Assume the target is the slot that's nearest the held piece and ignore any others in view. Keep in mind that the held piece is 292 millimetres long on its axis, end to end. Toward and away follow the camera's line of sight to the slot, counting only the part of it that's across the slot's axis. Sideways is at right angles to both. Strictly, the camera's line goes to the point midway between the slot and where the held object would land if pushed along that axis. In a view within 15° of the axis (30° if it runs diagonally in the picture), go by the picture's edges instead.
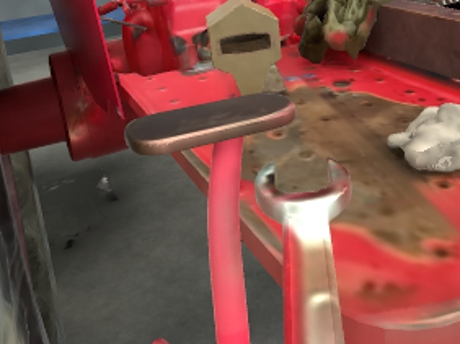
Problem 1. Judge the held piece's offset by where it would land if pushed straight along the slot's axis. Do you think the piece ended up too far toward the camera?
Yes
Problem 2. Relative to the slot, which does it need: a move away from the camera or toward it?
away
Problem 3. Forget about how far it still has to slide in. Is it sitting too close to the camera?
Yes
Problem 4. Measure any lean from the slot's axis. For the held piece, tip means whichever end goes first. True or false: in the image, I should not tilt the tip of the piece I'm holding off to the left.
False
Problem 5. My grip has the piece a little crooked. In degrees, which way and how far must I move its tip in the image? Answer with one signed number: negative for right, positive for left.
11°
